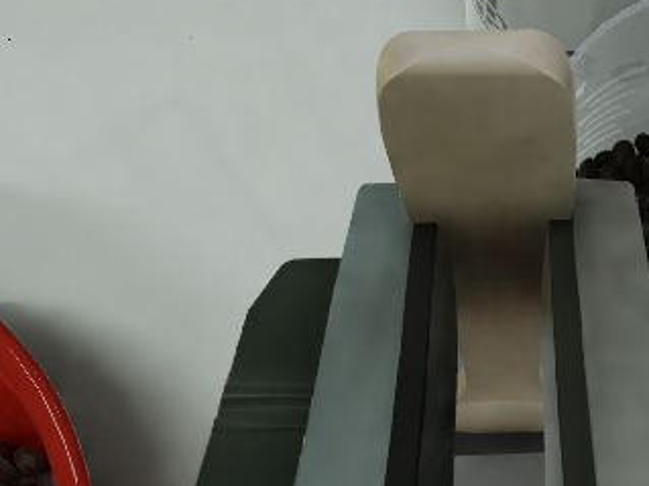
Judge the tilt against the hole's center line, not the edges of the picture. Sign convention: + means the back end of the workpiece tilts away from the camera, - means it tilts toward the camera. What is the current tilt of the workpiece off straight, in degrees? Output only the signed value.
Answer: -15
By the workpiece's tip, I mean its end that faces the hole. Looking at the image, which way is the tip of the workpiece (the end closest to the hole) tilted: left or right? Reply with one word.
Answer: left
